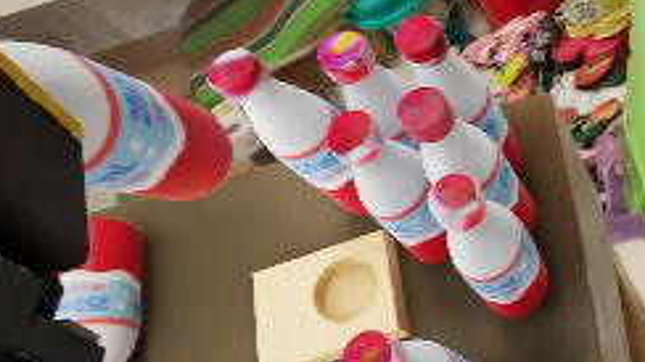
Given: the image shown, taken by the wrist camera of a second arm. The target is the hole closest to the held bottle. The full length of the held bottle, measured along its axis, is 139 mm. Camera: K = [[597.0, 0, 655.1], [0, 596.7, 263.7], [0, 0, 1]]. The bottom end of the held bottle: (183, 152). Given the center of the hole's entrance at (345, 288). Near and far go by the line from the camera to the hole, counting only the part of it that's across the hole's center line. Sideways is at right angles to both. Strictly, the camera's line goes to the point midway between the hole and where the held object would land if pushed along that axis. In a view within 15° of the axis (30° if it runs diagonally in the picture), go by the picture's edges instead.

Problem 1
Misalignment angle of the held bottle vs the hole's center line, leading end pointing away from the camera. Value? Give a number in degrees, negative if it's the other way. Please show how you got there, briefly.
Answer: If it were straight, the held bottle would be seen about 53° from end-on
It's seen about 28° from end-on
Its back end leans 53 - 28 = 25° toward the camera, so its leading end points away from the camera
Final answer: 25

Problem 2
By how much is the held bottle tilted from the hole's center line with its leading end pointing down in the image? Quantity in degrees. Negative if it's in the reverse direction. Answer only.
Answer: -10

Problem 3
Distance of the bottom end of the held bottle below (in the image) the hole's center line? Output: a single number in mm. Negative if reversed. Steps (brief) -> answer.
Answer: Leading end at (183, 152), hole at (345, 288)
Gap along the axis ≈ 143.3 mm
Pushed straight in, it lands at (357, 257)
Its miss has a component of 33.8 px up in the image
Scale that way ≈ 1.5 px/mm
Offset = 33.8 / 1.5 = 22.5 mm
Final answer: -22.5
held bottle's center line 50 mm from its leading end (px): (108, 131)
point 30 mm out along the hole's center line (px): (317, 274)
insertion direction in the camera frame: [0.11, 0.34, 0.93]
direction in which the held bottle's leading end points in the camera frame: [-0.19, -0.02, 0.98]
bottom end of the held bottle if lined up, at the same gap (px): (160, 195)
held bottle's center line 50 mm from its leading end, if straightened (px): (76, 87)
